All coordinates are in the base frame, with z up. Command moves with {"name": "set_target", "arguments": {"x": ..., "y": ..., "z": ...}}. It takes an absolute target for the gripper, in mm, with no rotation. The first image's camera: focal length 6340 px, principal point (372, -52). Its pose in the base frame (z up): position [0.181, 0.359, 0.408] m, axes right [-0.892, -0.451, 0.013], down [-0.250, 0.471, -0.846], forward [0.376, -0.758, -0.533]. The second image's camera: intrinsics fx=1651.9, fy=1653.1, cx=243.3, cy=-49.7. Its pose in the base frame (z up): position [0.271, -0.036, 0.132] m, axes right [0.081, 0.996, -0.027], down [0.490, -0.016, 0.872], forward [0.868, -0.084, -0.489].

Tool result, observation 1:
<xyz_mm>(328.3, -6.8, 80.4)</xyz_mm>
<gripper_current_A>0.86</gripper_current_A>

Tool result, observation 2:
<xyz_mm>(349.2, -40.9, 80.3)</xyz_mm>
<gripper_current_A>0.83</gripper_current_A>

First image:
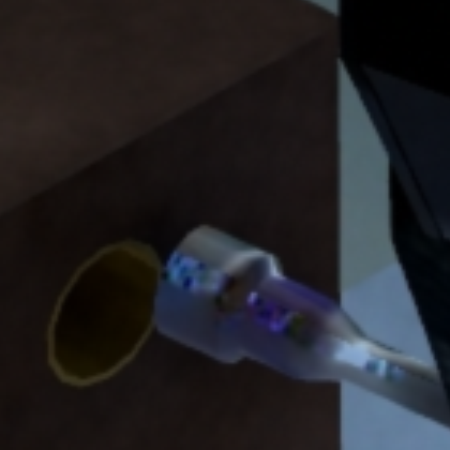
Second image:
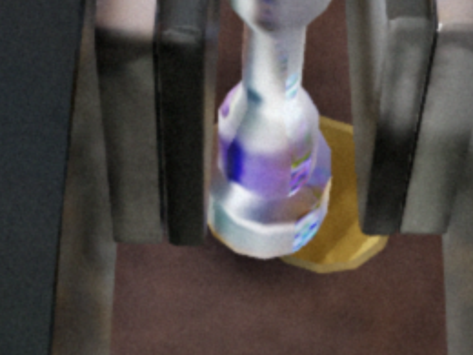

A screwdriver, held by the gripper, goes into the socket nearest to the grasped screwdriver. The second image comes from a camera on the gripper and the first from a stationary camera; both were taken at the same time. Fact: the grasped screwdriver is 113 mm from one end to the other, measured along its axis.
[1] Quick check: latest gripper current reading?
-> 0.83 A
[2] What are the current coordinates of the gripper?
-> (349.2, -40.9, 80.3)
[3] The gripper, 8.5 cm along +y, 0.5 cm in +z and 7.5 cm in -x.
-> {"name": "set_target", "arguments": {"x": 274.2, "y": 44.1, "z": 85.3}}
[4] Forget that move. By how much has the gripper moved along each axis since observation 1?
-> (20.9, -34.1, -0.1)
